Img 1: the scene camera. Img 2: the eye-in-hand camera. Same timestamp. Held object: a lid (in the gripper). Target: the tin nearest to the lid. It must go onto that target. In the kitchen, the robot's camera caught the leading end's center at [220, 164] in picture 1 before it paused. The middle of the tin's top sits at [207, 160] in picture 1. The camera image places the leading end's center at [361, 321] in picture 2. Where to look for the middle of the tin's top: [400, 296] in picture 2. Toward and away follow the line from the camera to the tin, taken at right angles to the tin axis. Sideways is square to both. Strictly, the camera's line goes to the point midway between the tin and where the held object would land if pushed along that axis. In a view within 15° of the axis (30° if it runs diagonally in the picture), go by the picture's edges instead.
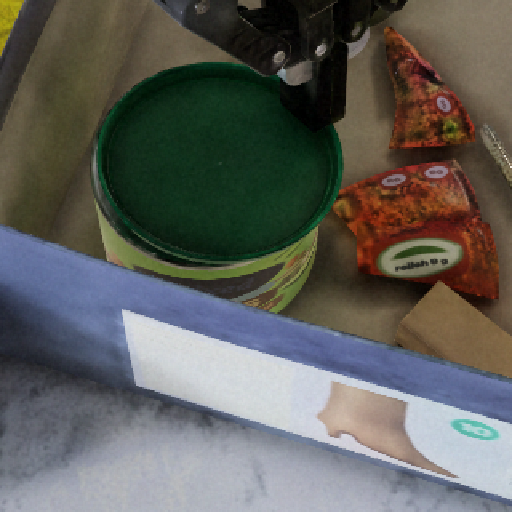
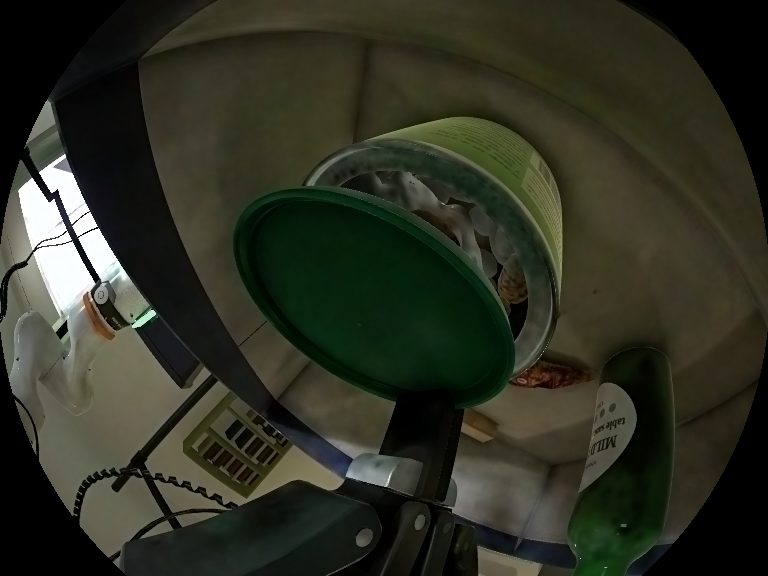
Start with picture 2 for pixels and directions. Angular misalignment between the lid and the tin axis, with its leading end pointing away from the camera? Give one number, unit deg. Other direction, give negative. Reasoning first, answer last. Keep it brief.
Leading end at [361, 321]
10 mm back along its center line: [344, 348]
If it were straight, that would be at [340, 345]
The difference has a component of 0.0 px nearer to the camera
At about 1.33 px/mm, that's 0.0 / 1.33 = 0.0 mm
Its rear end leans asin(0.0 / 10) = 0° that way
Final answer: 0
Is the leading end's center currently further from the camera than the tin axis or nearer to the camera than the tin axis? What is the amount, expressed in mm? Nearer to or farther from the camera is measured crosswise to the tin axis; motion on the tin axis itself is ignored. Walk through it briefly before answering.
Picture 2: leading end at [361, 321], tin at [400, 296]
Picture 1: leading end at [220, 164], tin at [207, 160]
Let g be the gap along the axis, d the offset away from picture 2's camera, and s the offset to the right in picture 2
s ≈ -4.0 mm
In picture 2 it looks 12.7 mm out along the axis: 0.79 g + 0.61 d + 0.02 s = 12.7
In picture 1 it looks -1.9 mm out along the axis: 0.49 g - 0.48 d + 0.73 s = -1.9
Solving: g = 10.0 mm, d = 8.0 mm
Final answer: 8.0 mm further
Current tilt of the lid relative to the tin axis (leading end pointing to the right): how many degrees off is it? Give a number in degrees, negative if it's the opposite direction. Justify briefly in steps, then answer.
Leading end at [361, 321]
10 mm back along its center line: [344, 348]
If it were straight, that would be at [340, 345]
The difference has a component of 5.2 px to the right
At about 3.67 px/mm, that's 5.2 / 3.67 = 1.4 mm
Its rear end leans asin(1.4 / 10) = 8° that way, so its leading end points to the left
Final answer: -8
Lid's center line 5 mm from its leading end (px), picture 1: [220, 156]
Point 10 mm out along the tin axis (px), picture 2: [381, 320]
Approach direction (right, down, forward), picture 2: [0.53, -0.60, 0.60]
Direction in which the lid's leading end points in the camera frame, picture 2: [0.42, -0.68, 0.60]
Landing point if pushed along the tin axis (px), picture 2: [379, 300]
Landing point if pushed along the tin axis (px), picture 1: [220, 178]
